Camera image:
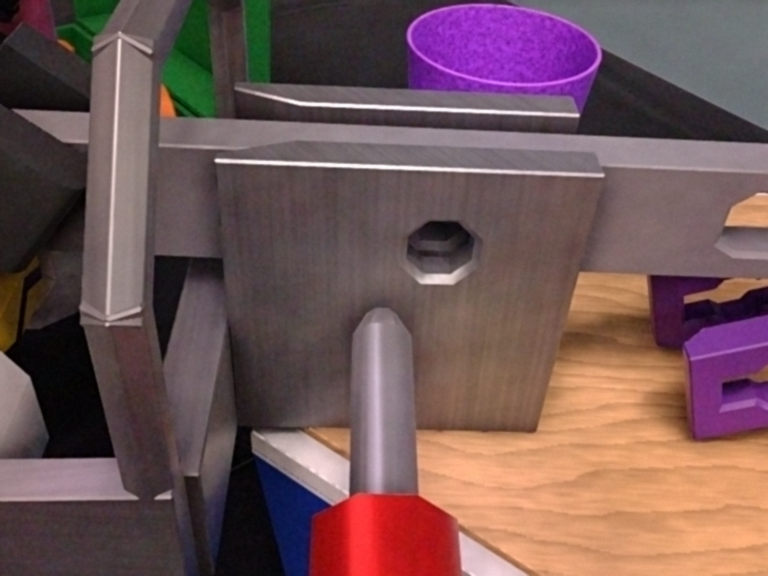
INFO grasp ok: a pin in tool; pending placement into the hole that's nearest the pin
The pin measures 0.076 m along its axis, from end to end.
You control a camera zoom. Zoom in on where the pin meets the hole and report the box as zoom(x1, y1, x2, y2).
zoom(240, 160, 590, 510)
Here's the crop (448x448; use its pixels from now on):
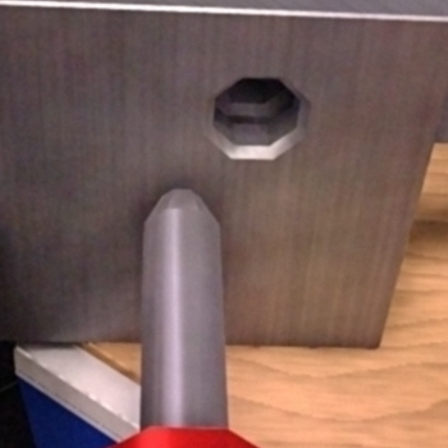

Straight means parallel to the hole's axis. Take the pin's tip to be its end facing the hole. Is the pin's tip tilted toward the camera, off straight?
Yes.

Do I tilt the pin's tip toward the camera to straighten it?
No.

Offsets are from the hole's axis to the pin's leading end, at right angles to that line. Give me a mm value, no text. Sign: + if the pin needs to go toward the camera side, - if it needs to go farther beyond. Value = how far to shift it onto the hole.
9

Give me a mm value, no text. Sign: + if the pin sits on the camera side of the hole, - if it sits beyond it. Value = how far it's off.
-9

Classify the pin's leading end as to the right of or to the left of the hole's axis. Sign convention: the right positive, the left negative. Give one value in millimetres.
-9

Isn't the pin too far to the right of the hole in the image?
No

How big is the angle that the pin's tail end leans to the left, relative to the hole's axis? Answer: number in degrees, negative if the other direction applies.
0

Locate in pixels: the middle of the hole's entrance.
(257, 118)

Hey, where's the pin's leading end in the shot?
(180, 200)

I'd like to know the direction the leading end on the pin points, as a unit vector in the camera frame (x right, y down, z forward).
[-0.01, -0.70, 0.71]

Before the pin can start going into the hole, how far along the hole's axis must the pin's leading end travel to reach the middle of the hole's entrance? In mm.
3 mm

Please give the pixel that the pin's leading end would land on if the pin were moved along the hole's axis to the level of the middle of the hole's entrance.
(180, 183)

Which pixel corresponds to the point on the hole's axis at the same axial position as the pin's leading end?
(259, 135)
